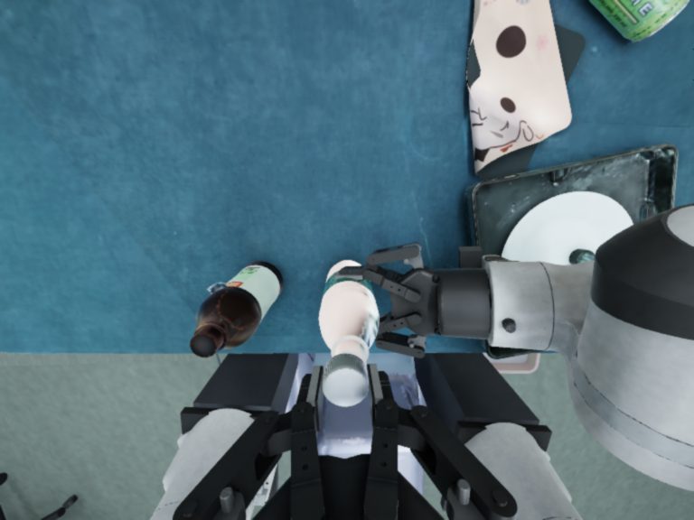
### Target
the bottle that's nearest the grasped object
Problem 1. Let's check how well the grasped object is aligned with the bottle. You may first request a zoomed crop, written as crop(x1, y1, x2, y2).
crop(280, 310, 380, 410)
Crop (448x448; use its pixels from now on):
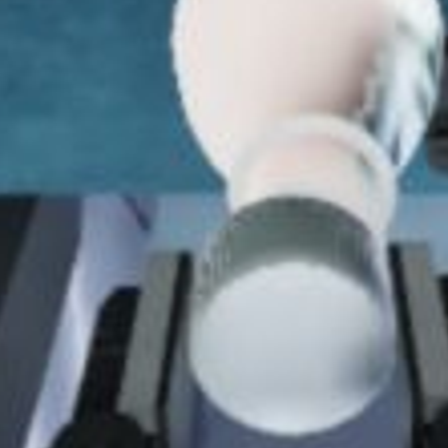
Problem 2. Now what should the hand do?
Shift the grasped object 3.9 mm right. Then slide it straight on.
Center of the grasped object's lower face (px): (292,279)
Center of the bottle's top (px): (313,243)
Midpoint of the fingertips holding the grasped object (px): (291,320)
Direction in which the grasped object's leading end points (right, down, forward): [-0.01, -0.23, 0.97]
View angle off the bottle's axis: 35 deg
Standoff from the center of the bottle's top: 10.6 mm
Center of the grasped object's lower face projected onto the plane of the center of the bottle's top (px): (291,241)
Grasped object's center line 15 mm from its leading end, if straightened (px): (292,341)
